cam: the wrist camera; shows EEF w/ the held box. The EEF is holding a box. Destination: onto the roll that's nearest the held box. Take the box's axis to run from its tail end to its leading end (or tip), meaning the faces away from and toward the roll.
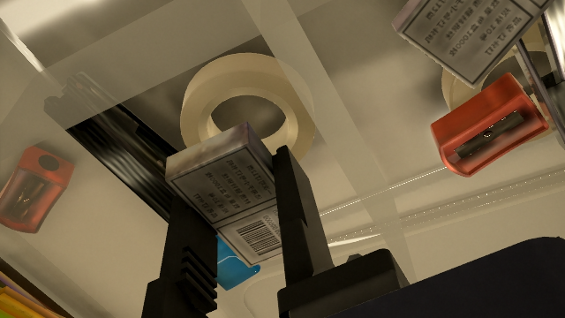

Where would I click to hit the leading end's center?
(247, 189)
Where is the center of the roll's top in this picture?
(248, 130)
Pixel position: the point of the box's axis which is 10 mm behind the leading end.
(248, 211)
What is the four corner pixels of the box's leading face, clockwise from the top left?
(166, 157), (247, 119), (318, 217), (247, 245)
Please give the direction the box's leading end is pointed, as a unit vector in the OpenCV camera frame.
[-0.09, -0.68, 0.73]
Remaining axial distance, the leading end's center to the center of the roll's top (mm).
19 mm
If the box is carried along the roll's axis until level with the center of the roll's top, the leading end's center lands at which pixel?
(248, 153)
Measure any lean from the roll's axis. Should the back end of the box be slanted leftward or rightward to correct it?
It should be slanted leftward.
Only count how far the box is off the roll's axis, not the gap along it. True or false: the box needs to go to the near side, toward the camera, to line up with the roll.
True
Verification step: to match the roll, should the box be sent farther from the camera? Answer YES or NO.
NO
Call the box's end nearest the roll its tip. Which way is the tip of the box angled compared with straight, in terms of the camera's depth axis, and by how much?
Toward the camera, 3°
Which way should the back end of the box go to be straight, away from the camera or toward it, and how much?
Toward the camera, 3 degrees.
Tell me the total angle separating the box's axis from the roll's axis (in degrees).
5°
